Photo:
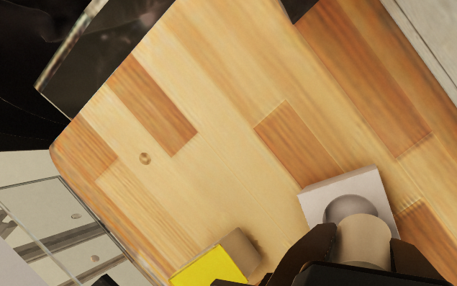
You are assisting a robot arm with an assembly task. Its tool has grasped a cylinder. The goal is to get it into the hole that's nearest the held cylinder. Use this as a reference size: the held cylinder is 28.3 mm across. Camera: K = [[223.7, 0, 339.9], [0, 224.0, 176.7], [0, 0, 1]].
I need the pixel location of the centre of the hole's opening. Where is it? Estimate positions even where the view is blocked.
(350, 221)
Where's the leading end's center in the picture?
(363, 235)
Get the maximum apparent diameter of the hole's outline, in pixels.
57
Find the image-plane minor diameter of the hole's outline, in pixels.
54
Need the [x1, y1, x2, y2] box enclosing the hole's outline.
[322, 194, 379, 248]
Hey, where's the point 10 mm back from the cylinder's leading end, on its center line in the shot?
(362, 249)
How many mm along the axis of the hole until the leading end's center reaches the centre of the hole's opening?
12.0 mm
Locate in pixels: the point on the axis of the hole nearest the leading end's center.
(349, 230)
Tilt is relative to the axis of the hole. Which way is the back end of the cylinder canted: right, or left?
It's canted left.
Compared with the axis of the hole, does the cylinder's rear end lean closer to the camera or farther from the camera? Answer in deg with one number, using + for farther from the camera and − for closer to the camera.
+17.8
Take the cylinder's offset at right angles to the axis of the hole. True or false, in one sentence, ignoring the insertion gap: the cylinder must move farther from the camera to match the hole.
False, it must not move farther from the camera.
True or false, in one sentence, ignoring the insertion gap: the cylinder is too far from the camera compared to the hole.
True, it is too far from the camera.
